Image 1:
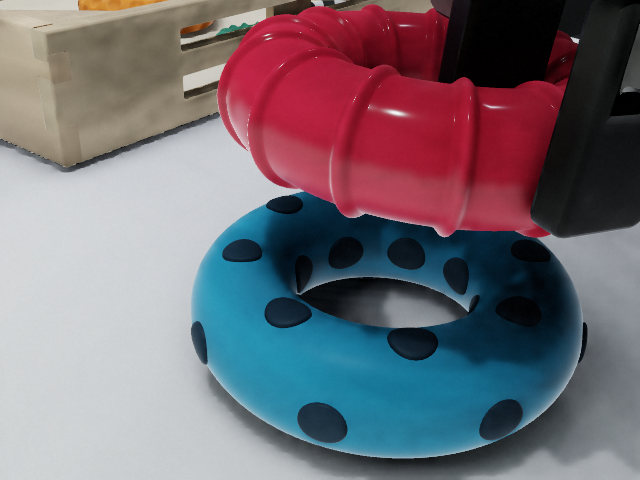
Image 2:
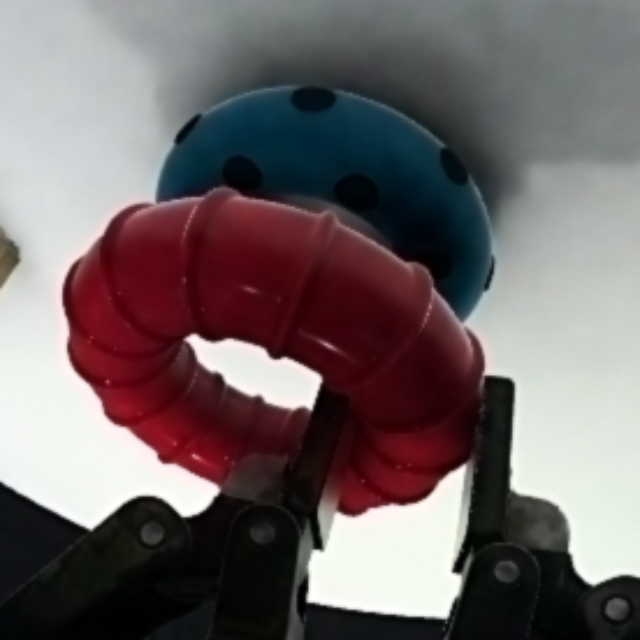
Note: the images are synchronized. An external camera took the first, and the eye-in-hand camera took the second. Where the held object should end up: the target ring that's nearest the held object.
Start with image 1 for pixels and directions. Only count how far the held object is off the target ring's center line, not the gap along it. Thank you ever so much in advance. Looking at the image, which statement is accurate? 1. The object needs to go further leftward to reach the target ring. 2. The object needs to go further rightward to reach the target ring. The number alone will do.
1
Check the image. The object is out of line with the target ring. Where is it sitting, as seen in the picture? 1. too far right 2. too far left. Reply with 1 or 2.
1
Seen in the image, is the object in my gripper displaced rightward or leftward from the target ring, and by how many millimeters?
Rightward, 7.2 mm
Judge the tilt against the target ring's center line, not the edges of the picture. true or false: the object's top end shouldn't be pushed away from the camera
true
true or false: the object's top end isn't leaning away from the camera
false
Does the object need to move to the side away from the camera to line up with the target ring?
No
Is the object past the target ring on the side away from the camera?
Yes
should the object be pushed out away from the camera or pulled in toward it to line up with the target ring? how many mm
pulled in toward the camera, 2.8 mm
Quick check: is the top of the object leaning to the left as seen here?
No.
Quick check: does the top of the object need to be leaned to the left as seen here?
Yes.
